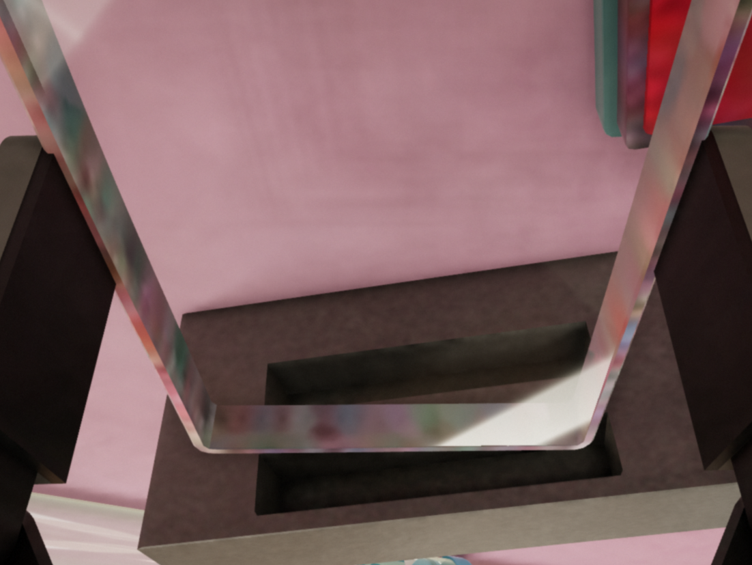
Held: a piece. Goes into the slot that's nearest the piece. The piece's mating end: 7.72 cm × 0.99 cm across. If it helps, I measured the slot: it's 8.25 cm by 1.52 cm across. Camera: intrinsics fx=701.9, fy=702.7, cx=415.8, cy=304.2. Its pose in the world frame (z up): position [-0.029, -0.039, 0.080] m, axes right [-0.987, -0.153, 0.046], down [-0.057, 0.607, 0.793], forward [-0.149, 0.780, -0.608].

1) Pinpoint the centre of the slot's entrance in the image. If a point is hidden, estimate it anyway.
(431, 463)
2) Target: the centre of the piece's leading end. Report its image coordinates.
(394, 431)
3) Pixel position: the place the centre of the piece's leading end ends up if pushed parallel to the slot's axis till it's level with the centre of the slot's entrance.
(414, 478)
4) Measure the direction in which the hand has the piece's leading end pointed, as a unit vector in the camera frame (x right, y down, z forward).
[-0.03, 0.66, 0.75]
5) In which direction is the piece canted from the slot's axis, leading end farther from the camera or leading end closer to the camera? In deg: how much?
0 degrees
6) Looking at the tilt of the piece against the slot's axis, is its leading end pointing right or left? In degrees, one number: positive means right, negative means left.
-12
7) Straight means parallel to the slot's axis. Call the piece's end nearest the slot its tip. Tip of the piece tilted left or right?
Left
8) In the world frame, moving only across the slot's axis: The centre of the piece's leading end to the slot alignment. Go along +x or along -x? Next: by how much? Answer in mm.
4 mm -x
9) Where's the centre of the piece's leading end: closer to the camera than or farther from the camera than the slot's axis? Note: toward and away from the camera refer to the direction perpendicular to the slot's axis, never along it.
Closer
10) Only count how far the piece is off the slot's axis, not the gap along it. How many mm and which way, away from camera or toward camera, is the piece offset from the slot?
2 mm toward the camera.
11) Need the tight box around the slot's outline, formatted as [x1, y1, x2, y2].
[253, 411, 623, 516]
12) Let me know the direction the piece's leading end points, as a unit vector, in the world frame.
[-0.12, 0.99, 0.06]
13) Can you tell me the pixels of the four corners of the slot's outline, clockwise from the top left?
(258, 454), (608, 411), (623, 474), (253, 516)
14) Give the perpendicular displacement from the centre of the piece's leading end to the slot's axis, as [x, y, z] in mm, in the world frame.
[-3.9, -1.3, -3.1]
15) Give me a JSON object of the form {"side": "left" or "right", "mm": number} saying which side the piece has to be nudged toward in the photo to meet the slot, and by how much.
{"side": "right", "mm": 5}
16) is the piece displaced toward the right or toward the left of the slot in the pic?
toward the left
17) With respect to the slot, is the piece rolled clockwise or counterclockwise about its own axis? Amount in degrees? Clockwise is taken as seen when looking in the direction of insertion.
1 degree clockwise
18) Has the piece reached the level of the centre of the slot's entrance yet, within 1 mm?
No
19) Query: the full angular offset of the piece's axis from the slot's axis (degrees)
12
